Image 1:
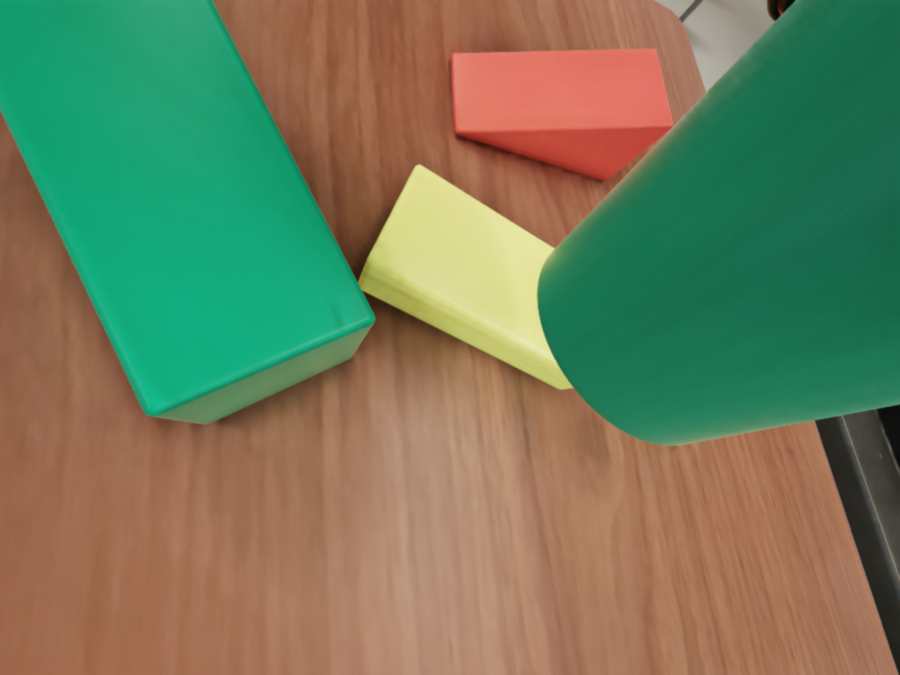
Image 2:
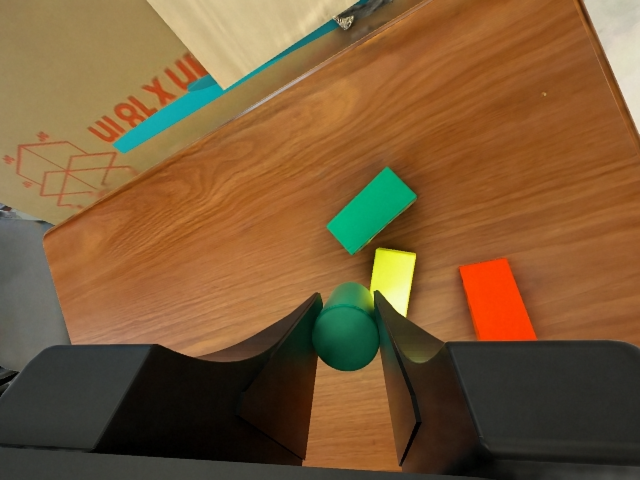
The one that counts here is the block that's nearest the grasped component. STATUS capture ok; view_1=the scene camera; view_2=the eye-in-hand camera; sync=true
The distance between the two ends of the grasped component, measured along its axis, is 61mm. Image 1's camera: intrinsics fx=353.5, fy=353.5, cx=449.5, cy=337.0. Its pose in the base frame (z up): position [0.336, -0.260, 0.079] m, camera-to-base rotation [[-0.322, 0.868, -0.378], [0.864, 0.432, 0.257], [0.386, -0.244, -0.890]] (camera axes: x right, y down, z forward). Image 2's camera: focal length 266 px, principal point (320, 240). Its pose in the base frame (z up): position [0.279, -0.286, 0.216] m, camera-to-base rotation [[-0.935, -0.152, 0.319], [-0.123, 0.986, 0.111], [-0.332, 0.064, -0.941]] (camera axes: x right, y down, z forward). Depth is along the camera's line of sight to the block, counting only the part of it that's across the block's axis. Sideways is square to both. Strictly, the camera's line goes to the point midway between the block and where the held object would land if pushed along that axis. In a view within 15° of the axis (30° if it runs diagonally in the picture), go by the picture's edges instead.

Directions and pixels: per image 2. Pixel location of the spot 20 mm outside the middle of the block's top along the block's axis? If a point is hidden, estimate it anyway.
(386, 299)
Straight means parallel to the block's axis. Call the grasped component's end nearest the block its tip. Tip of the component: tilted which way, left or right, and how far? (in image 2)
8° to the left
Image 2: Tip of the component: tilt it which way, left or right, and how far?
8° to the right
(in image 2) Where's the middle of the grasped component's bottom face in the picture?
(351, 304)
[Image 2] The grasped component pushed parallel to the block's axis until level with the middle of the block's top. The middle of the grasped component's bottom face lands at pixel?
(359, 292)
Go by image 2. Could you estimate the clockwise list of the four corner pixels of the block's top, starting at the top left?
(375, 248), (416, 255), (403, 335), (364, 325)
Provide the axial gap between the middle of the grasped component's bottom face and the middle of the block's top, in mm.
30.4 mm
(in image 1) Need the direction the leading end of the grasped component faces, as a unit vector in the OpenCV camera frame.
[-0.38, 0.42, 0.82]
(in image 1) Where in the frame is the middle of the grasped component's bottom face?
(627, 332)
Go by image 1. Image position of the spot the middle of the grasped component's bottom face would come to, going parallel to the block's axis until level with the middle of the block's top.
(507, 369)
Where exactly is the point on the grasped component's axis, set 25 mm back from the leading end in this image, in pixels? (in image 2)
(349, 315)
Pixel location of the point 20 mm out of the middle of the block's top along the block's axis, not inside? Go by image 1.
(573, 231)
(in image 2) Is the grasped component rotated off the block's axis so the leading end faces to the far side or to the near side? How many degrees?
far side, 7°
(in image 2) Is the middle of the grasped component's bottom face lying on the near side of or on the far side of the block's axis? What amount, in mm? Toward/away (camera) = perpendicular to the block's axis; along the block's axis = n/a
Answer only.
far side, 12.2 mm
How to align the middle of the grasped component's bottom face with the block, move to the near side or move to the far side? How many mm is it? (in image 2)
near side, 12.2 mm
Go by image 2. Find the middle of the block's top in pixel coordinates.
(389, 291)
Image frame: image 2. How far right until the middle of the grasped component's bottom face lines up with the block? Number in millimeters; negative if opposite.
18.5
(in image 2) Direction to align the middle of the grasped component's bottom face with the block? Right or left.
right
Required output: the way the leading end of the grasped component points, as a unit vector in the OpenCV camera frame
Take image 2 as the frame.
[0.15, -0.03, 0.99]
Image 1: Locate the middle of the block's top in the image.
(512, 275)
